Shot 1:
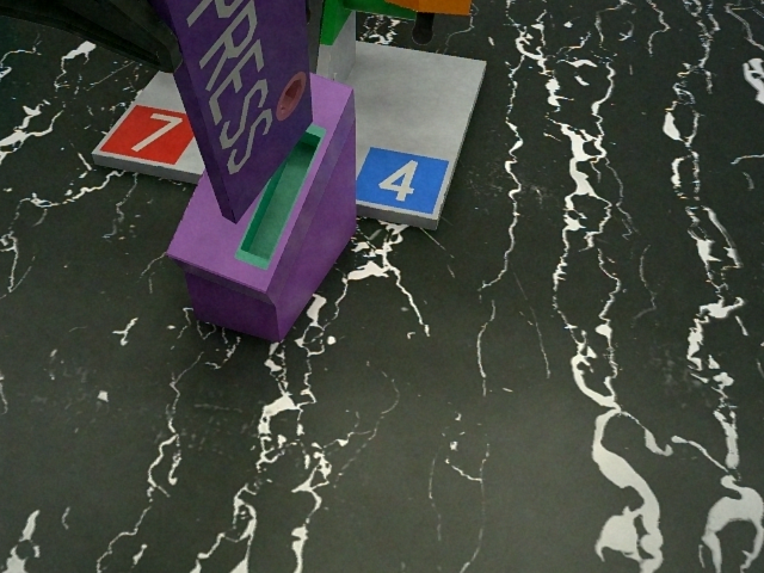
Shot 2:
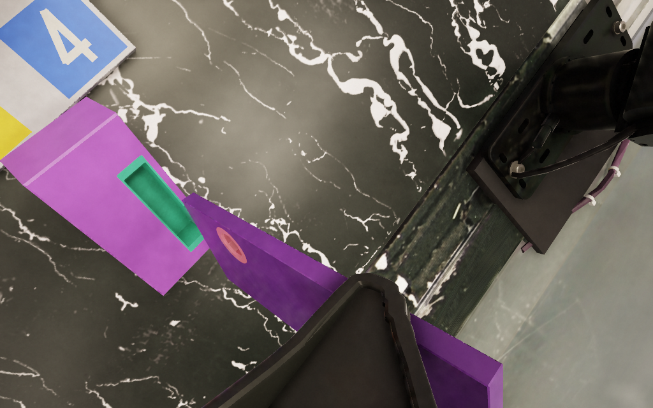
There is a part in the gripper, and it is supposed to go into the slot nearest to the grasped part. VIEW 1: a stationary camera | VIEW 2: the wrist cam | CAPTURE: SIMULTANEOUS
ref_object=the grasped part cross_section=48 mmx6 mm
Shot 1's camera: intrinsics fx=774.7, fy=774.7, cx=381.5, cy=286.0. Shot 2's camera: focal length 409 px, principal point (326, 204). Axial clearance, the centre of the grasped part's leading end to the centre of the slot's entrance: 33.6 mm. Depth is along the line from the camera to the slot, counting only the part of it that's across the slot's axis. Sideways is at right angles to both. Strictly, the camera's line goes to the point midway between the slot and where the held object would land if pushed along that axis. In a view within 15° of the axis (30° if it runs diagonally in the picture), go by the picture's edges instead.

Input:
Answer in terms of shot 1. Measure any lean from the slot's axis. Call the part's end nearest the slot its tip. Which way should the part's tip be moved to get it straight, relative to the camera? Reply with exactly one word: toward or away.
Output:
away
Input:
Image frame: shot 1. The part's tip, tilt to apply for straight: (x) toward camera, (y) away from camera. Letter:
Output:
y
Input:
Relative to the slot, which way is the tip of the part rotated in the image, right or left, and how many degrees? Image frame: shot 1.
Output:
Left, 5 degrees
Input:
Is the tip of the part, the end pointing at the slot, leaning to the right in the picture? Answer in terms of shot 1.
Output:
No
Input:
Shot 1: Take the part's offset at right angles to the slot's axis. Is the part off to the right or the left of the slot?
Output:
It's off to the left.
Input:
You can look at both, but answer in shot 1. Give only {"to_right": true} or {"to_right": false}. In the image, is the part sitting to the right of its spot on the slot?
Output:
{"to_right": false}
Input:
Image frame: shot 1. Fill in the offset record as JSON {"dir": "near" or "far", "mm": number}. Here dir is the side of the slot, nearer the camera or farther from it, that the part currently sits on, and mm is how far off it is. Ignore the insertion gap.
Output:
{"dir": "near", "mm": 1.6}
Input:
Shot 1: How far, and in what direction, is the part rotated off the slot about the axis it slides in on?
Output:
10 degrees clockwise
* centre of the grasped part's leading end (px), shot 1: (268, 167)
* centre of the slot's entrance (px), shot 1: (281, 192)
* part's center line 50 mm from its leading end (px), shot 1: (253, 85)
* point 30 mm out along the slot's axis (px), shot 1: (270, 166)
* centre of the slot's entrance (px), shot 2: (168, 208)
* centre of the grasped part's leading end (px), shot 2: (211, 238)
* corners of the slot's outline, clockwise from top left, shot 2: (123, 180), (145, 162), (204, 230), (188, 247)
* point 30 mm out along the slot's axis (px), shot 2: (204, 233)
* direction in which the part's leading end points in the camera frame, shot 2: [-0.69, -0.28, 0.67]
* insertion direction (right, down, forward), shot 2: [-0.74, -0.37, 0.56]
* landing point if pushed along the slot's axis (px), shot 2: (171, 209)
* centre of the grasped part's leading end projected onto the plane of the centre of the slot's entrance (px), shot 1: (280, 197)
